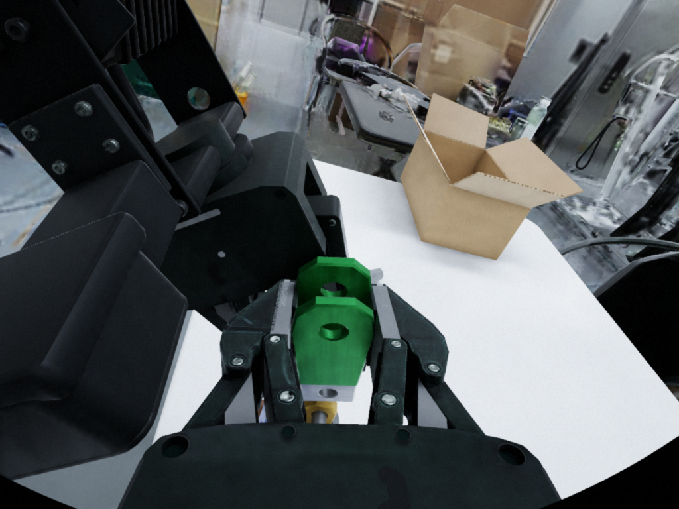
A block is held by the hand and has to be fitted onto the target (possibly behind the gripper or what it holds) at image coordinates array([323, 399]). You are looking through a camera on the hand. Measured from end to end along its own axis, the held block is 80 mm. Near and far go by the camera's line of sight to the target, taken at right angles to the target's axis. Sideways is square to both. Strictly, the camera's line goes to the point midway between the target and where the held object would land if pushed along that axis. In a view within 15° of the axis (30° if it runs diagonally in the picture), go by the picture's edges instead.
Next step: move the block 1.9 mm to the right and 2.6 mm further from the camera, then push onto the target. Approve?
No. Tilt the block's tail end 10 deg to the right and 15 deg further from the camera, pivoting on its lower end. Then make that move, and push it straight on.
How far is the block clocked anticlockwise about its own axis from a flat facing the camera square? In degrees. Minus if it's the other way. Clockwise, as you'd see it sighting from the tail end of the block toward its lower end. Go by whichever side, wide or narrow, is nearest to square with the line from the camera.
4
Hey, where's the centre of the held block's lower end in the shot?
x=327, y=383
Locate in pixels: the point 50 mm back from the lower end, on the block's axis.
x=331, y=326
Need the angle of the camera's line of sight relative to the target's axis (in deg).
38 deg
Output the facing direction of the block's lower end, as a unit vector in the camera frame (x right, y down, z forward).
[-0.06, 0.69, 0.72]
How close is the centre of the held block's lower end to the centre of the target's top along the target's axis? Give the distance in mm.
15.7 mm
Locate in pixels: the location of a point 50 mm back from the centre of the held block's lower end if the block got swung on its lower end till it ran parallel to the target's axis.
x=360, y=313
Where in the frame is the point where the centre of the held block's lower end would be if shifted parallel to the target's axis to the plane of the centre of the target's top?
x=318, y=401
